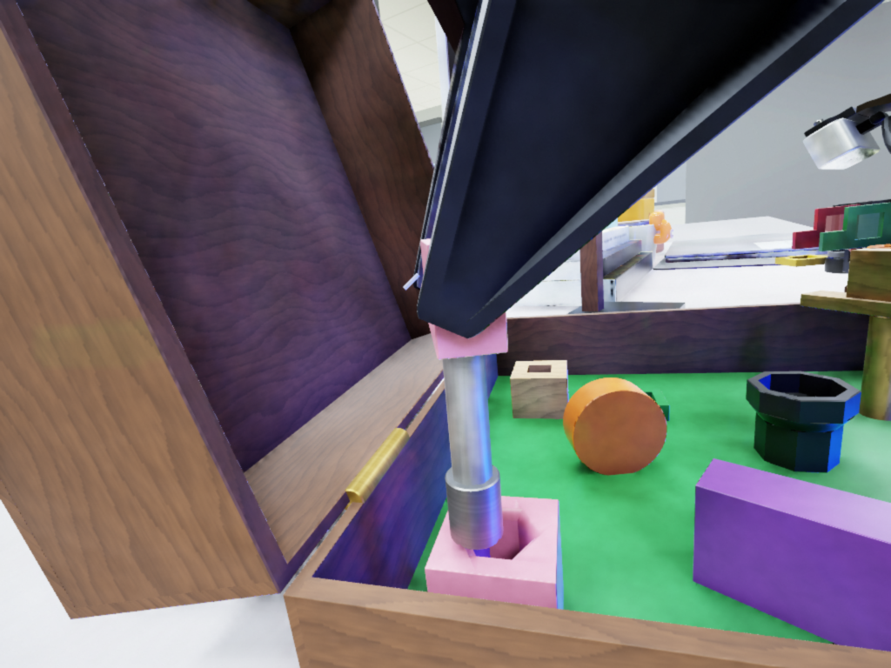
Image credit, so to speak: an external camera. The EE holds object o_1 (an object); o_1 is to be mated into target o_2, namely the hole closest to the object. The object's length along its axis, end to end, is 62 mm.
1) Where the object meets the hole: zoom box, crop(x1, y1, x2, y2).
crop(320, 320, 630, 630)
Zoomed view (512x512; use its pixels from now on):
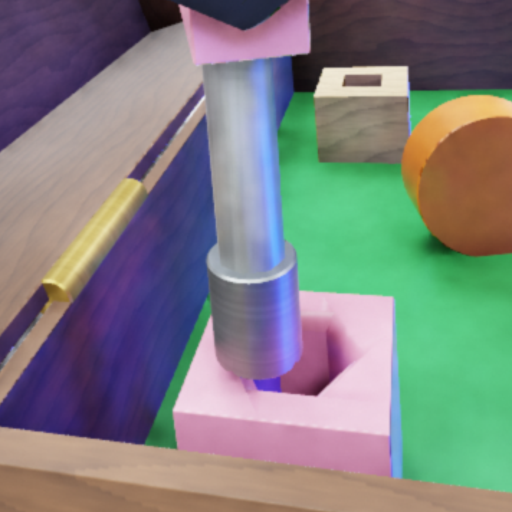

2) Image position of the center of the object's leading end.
(258, 350)

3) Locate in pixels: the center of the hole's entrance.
(293, 347)

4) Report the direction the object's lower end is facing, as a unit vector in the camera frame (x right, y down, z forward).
[0.08, 0.97, 0.24]

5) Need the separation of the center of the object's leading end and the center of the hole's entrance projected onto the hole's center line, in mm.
2.0 mm

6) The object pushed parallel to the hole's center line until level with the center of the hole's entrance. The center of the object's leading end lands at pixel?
(260, 363)

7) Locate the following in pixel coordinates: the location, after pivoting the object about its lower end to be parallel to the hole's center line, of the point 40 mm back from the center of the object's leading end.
(227, 56)

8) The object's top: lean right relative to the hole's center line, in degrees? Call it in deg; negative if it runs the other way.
1.4

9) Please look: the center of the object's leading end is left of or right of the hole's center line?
Left

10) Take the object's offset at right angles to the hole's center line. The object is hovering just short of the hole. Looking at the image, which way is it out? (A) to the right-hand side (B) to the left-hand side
B

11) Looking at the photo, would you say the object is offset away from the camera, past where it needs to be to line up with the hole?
No

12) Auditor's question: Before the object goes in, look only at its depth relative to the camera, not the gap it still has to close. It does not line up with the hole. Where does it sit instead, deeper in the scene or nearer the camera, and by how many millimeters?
Nearer the camera, 2.4 mm
